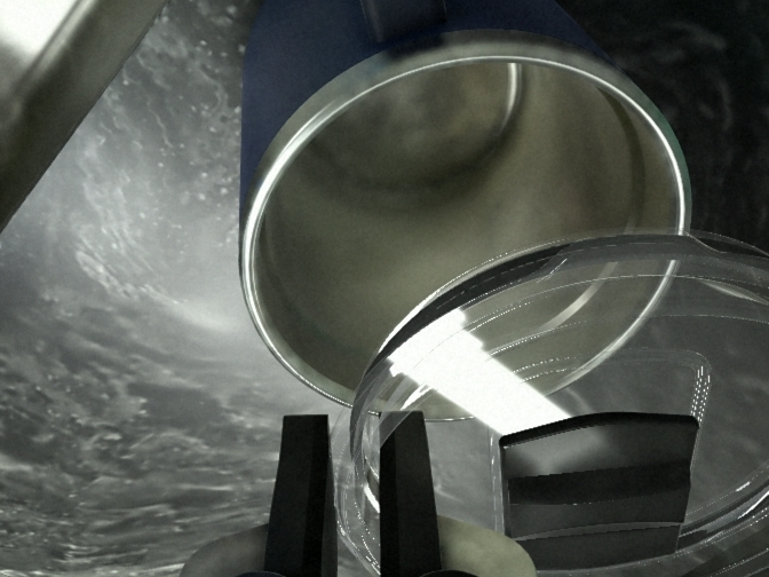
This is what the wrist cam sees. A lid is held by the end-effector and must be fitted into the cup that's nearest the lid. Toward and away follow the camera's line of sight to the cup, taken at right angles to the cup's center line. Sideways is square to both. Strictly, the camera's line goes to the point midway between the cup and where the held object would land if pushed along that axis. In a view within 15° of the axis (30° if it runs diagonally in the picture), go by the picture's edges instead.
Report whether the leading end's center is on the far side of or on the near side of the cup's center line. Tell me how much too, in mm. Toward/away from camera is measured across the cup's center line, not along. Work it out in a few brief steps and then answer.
Leading end at (585, 413), cup at (466, 266)
Gap along the axis ≈ 32.1 mm
Pushed straight in, it lands at (533, 299)
Its miss has a component of 55.1 px to the far side
Scale that way ≈ 3.82 px/mm
Offset = 55.1 / 3.82 = 14.4 mm
Answer: far side, 14.4 mm

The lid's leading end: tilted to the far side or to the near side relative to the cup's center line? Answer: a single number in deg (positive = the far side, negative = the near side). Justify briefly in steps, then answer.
Leading end at (585, 413)
10 mm back along its center line: (600, 460)
If it were straight, that would be at (605, 457)
The difference has a component of 0.7 px to the far side
At about 3.85 px/mm, that's 0.7 / 3.85 = 0.2 mm
Its rear end leans asin(0.2 / 10) = 1° that way, so its leading end points to the near side
Answer: -1

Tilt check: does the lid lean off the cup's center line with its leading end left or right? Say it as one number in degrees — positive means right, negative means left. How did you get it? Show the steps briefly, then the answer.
Leading end at (585, 413)
10 mm back along its center line: (600, 460)
If it were straight, that would be at (605, 457)
The difference has a component of 5.7 px left
At about 6.31 px/mm, that's 5.7 / 6.31 = 0.9 mm
Its rear end leans asin(0.9 / 10) = 5° that way, so its leading end points right
Answer: 5
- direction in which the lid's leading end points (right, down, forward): [0.00, -0.63, 0.77]
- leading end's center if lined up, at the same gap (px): (507, 379)
